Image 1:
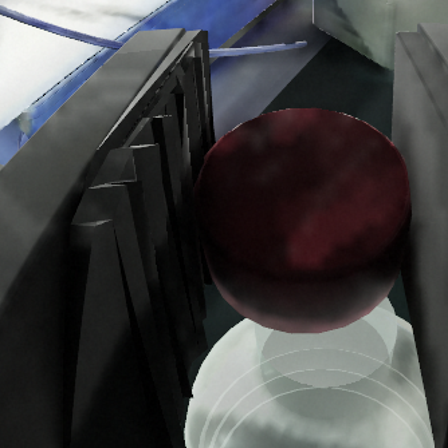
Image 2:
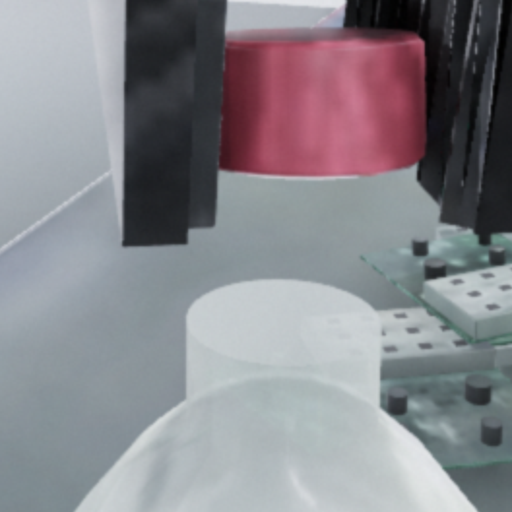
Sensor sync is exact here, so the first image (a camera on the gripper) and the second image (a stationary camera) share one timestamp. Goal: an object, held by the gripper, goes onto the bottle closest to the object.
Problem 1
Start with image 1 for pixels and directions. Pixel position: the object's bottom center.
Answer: (304, 248)
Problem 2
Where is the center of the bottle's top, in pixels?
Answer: (325, 323)
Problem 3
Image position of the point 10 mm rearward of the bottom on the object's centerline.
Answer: (303, 202)
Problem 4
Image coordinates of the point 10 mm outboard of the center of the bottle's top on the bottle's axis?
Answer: (326, 284)
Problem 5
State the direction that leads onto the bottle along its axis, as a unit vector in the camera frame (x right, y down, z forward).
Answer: [0.01, 0.66, 0.76]
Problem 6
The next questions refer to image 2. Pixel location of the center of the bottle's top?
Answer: (283, 318)
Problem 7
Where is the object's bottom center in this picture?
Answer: (310, 159)
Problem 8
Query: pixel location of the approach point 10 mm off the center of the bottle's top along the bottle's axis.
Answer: (284, 234)
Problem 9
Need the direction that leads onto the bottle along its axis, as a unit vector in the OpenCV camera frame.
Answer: [0.00, 0.99, 0.16]
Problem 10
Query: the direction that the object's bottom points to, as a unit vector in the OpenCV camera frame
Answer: [0.02, 1.00, 0.03]
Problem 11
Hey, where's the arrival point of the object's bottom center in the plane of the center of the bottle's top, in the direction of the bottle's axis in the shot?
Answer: (306, 315)
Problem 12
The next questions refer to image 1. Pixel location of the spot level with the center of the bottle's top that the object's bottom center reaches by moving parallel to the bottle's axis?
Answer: (307, 326)
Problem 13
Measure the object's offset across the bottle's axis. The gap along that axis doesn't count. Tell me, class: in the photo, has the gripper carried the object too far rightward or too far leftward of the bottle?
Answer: It has carried it too far leftward.
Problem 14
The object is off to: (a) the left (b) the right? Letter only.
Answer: a
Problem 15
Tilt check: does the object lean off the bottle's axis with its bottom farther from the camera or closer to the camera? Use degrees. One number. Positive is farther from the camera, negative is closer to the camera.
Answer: 8
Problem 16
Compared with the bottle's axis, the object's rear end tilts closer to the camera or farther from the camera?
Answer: closer
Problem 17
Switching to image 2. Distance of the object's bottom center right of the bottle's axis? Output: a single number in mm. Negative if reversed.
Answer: 3
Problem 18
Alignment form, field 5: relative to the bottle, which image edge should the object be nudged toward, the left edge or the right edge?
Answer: Left edge
